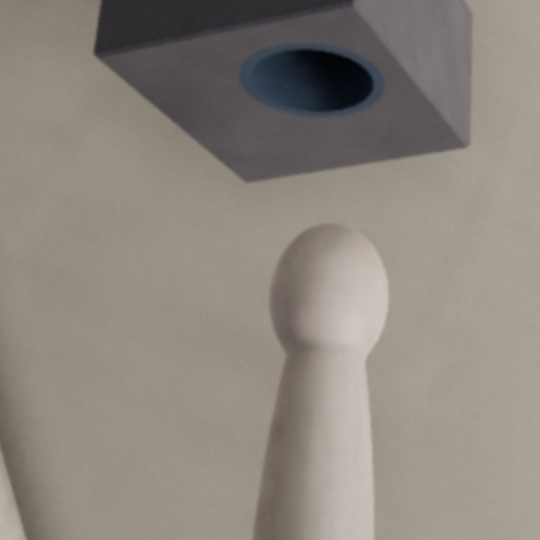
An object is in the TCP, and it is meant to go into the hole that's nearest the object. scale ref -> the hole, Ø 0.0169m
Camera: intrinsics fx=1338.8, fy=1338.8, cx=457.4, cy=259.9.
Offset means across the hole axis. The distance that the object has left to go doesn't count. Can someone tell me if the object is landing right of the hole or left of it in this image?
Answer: It's landing right of it.
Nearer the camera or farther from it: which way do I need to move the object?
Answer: Farther from it.
